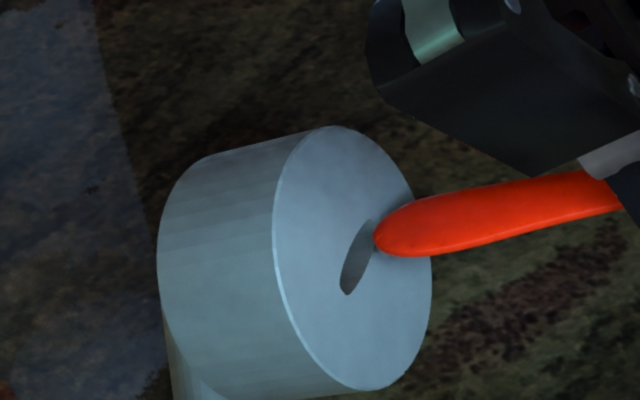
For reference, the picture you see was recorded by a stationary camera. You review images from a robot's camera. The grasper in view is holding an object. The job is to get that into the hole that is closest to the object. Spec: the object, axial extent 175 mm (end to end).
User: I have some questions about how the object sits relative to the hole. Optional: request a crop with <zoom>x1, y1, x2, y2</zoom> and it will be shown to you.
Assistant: <zoom>210, 40, 570, 400</zoom>
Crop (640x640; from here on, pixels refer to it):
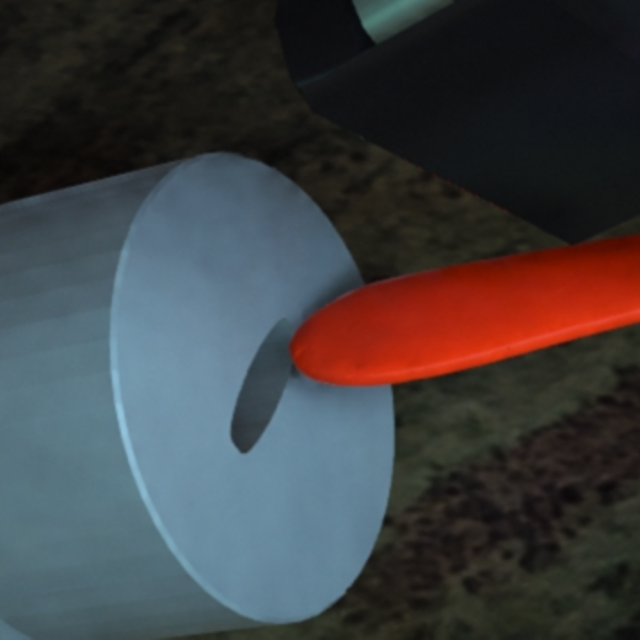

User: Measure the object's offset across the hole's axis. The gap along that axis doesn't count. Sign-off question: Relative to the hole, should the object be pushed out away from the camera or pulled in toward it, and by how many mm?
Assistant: In toward the camera, 7.1 mm

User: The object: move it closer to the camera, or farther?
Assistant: Closer

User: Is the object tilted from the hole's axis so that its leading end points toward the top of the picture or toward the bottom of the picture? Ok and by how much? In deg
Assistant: Down, 0.5°

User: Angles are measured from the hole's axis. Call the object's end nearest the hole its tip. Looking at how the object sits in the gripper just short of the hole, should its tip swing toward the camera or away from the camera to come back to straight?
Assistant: Its tip should swing 17.6° away from the camera.
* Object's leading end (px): (289, 349)
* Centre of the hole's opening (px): (264, 384)
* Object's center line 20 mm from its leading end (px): (431, 320)
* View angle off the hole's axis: 55.0°
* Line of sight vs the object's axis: 73.2°

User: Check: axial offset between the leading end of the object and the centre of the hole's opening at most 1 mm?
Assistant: Yes
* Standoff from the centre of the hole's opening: 0.2 mm
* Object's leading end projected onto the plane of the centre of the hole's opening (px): (288, 349)
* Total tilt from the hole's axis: 17.6°
